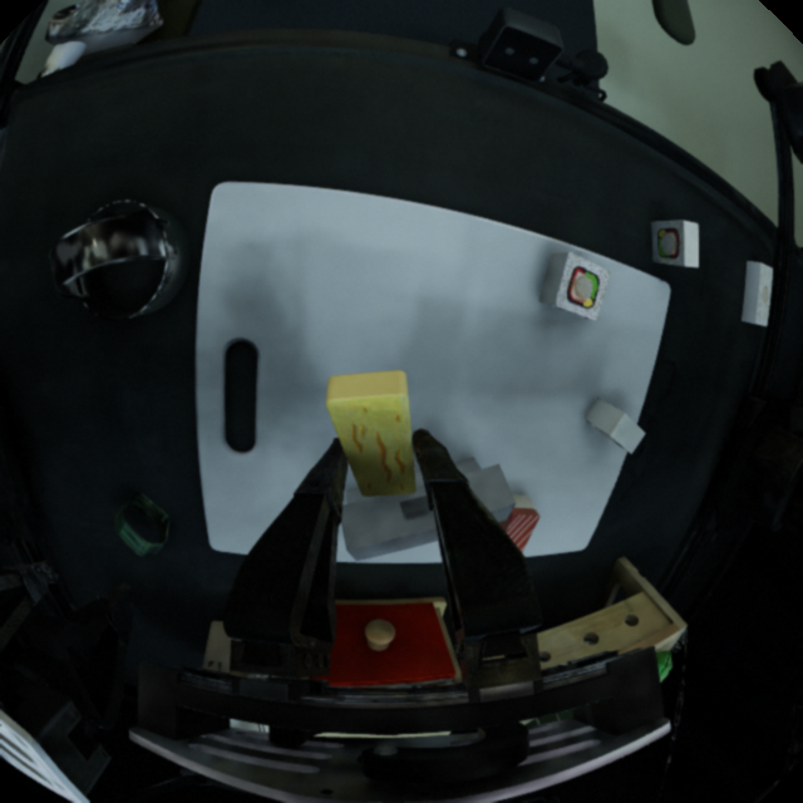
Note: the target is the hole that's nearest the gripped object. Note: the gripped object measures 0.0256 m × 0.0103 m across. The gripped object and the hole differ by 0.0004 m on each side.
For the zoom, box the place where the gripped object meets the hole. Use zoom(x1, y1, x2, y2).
zoom(240, 360, 470, 590)
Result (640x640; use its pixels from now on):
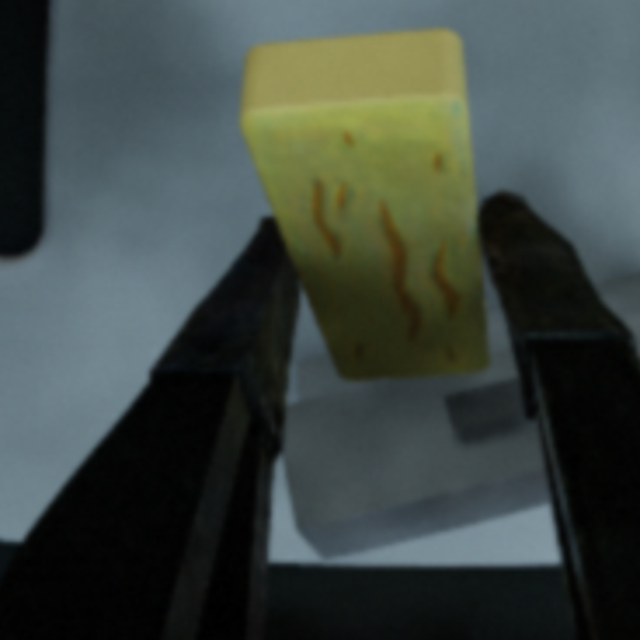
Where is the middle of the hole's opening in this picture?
[514, 404]
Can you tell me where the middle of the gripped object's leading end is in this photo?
[413, 350]
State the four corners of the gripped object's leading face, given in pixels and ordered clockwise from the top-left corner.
[342, 328], [484, 318], [488, 373], [342, 382]
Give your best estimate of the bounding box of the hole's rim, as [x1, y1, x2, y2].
[443, 362, 585, 446]
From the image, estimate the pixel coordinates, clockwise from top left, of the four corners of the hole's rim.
[443, 396], [569, 362], [585, 411], [457, 446]
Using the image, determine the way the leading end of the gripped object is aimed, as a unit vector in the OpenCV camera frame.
[0.07, 0.60, 0.80]
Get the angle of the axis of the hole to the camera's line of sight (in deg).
20°
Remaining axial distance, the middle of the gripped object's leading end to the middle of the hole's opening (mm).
32.1 mm
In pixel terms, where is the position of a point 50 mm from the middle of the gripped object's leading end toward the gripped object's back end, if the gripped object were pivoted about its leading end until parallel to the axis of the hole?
[375, 198]
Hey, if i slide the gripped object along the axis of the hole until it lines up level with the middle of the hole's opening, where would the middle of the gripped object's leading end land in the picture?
[430, 413]
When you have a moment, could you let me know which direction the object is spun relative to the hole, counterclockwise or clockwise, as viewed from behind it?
Clockwise
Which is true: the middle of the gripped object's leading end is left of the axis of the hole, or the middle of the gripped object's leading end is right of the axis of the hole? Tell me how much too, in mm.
Left, 16.9 mm
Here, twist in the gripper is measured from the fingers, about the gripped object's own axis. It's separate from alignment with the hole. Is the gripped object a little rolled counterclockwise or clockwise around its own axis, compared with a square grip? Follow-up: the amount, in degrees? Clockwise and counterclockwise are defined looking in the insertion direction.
Counterclockwise, 1°
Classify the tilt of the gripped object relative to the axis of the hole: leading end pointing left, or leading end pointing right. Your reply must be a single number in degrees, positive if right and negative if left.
0
